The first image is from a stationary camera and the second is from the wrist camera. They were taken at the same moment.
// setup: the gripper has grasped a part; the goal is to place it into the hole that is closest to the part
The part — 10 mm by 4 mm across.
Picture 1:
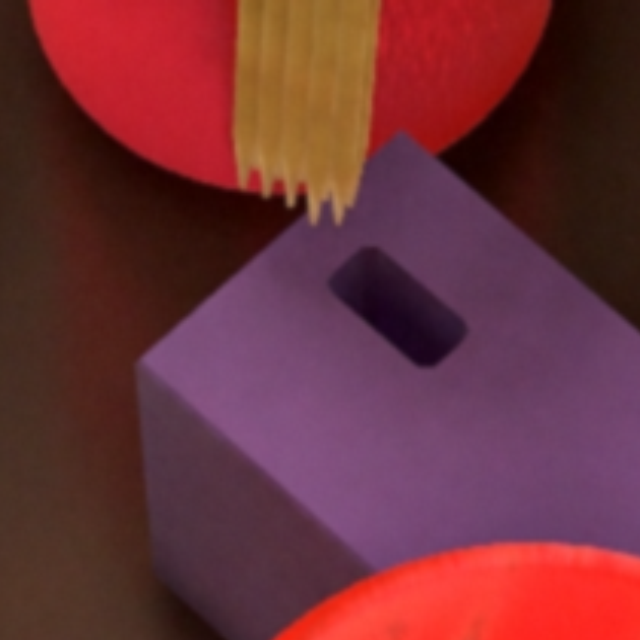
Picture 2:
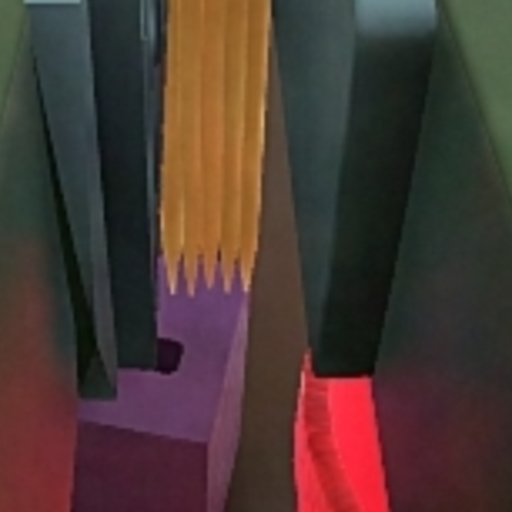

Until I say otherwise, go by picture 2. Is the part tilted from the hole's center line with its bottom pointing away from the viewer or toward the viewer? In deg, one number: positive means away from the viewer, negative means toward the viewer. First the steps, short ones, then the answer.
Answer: If it were straight, the part would be seen about 44° from end-on
It's seen about 40° from end-on
Its upper end leans 44 - 40 = 4° toward the viewer, so its bottom points away from the viewer
Final answer: 4
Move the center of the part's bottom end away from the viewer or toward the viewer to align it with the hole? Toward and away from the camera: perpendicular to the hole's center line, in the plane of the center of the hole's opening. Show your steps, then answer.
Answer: Picture 2: bottom at (208, 288), hole at (133, 350)
Picture 1: bottom at (295, 201), hole at (398, 306)
Let g be the gap along the axis, d the offset away from picture 2's camera, and s the offset to the right in picture 2
s ≈ 8.6 mm
In picture 2 it looks 6.6 mm out along the axis: 0.65 g + 0.76 d - 0.04 s = 6.6
In picture 1 it looks 8.1 mm out along the axis: 0.48 g - 0.74 d + 0.47 s = 8.1
Solving: g = 9.7 mm, d = 0.8 mm
Final answer: toward
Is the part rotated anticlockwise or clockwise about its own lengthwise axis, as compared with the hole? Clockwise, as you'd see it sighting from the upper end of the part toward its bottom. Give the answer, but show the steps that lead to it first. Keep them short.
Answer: Across its bottom, its midline runs from (169, 291) to (247, 285)
Matched to the hole, that would run from (170, 282) to (247, 294)
So it's rolled about 17° anticlockwise
Final answer: anticlockwise
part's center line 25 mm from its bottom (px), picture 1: (307, 15)
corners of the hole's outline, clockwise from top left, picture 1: (320, 283), (370, 239), (475, 330), (425, 375)
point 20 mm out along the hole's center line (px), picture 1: (397, 177)
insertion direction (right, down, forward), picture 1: [0.06, 0.41, 0.91]
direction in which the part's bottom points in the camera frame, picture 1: [0.01, 0.46, 0.89]
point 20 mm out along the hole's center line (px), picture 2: (128, 226)
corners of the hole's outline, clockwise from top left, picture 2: (92, 325), (186, 341), (176, 376), (79, 358)
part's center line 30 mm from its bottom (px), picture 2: (211, 76)
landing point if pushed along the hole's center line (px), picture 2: (206, 345)
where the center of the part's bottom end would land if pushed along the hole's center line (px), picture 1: (297, 263)
